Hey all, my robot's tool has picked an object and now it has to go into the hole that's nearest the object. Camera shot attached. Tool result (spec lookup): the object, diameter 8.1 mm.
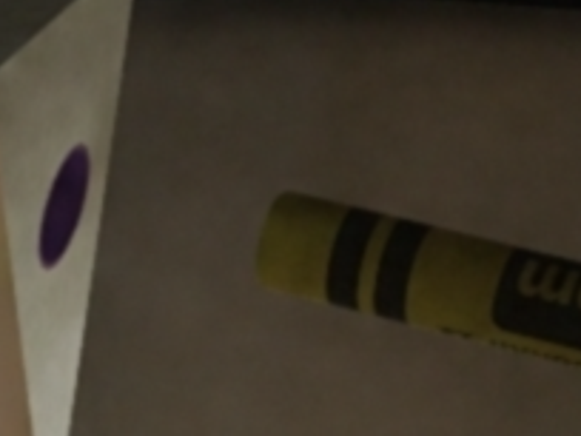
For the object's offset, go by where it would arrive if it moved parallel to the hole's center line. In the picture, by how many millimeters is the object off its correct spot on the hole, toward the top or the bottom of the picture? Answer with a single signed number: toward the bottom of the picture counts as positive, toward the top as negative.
-2.3 mm
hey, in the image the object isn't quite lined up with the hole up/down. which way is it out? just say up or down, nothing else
up
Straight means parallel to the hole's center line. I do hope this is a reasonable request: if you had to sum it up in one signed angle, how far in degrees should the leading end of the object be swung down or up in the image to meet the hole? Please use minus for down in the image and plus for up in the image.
+2°
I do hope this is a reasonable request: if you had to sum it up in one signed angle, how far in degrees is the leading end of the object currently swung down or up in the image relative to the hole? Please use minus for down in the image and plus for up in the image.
-2°
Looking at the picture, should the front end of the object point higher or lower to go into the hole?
higher
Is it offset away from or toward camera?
Away
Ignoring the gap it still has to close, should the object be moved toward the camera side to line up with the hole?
Yes
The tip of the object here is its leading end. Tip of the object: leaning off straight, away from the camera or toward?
Away
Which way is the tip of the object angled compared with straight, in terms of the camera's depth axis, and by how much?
Away from the camera, 3°
